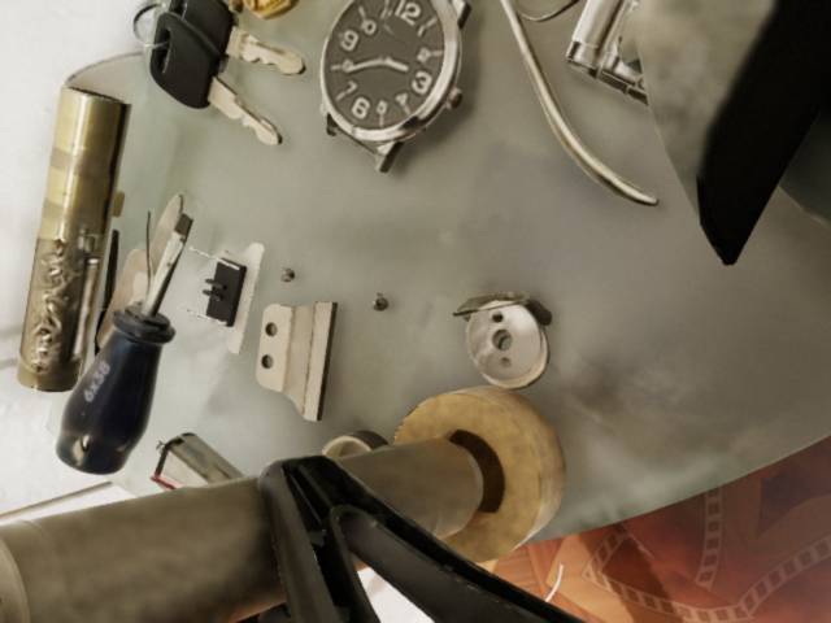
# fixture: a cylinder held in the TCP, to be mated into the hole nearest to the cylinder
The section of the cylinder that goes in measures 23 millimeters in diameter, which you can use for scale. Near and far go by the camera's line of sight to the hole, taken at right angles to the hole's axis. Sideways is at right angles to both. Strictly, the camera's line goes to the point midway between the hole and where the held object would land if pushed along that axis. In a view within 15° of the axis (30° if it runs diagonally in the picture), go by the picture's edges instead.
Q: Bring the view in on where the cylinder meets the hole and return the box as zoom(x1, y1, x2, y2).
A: zoom(160, 183, 600, 623)
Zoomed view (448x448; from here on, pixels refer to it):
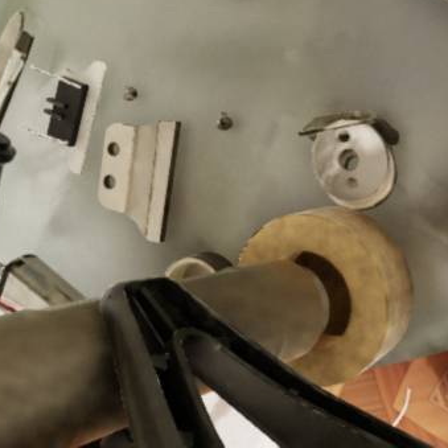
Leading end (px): (296, 303)
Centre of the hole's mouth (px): (305, 300)
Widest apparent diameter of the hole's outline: 102 px
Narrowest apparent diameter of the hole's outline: 86 px
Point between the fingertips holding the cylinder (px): (99, 334)
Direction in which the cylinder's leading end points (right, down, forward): [0.59, 0.02, 0.81]
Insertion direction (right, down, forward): [0.51, -0.01, 0.86]
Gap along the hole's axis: 1.3 mm
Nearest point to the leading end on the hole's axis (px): (302, 301)
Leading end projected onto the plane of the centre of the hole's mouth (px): (298, 302)
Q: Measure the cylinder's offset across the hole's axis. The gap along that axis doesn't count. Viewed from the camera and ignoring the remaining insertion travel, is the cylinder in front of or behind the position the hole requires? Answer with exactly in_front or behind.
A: behind
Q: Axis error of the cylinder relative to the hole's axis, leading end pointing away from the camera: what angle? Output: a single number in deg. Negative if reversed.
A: -4
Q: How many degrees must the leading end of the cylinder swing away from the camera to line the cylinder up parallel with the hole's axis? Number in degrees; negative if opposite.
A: 4
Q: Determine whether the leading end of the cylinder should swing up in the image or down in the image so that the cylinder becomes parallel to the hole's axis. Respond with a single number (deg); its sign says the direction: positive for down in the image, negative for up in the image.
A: -4
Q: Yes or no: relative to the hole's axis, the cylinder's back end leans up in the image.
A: Yes
